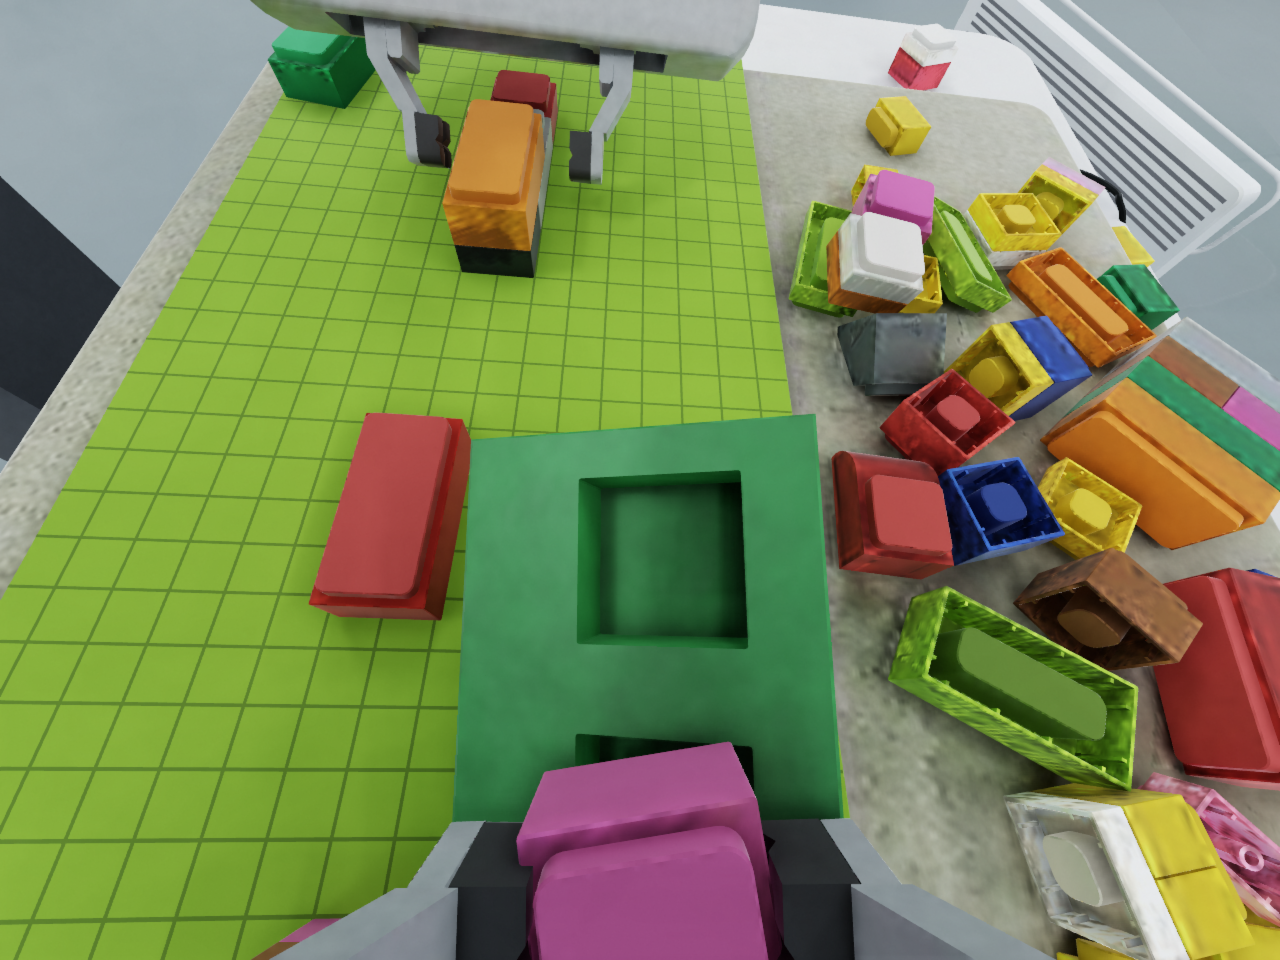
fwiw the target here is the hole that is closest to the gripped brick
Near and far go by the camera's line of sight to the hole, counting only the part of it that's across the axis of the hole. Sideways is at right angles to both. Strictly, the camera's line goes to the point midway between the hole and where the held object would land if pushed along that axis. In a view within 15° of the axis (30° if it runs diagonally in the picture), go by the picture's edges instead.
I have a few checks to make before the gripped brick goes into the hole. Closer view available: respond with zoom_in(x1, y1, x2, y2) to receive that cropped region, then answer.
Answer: zoom_in(510, 610, 860, 960)
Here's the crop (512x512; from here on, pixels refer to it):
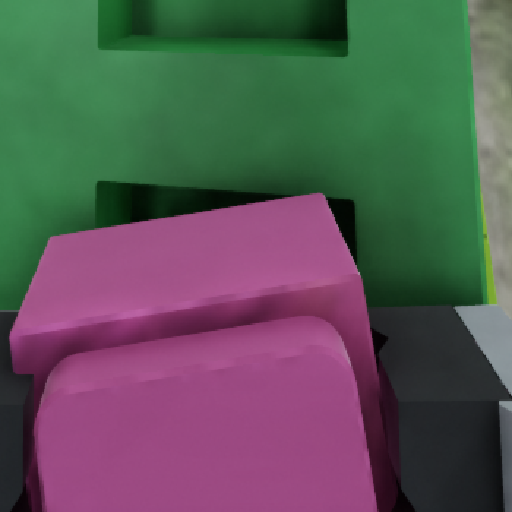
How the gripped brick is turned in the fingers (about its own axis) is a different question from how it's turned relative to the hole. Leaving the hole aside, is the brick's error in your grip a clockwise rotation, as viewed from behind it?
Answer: No
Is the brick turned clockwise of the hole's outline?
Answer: No.
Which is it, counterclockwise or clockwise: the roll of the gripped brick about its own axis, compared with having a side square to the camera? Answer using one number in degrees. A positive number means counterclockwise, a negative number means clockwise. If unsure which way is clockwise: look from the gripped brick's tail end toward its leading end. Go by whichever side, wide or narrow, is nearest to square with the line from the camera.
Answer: 7
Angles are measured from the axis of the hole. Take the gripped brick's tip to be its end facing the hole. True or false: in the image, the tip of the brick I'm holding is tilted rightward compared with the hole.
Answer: False
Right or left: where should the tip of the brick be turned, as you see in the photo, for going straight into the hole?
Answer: right
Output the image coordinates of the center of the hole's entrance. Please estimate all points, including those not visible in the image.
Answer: [221, 335]
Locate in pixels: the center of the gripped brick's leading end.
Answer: [208, 362]
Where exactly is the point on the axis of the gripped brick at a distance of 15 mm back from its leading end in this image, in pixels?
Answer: [212, 464]
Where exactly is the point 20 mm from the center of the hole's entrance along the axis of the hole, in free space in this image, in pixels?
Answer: [179, 448]
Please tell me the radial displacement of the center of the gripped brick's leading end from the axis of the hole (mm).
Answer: 0 mm
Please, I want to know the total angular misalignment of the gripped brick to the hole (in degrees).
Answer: 14 deg
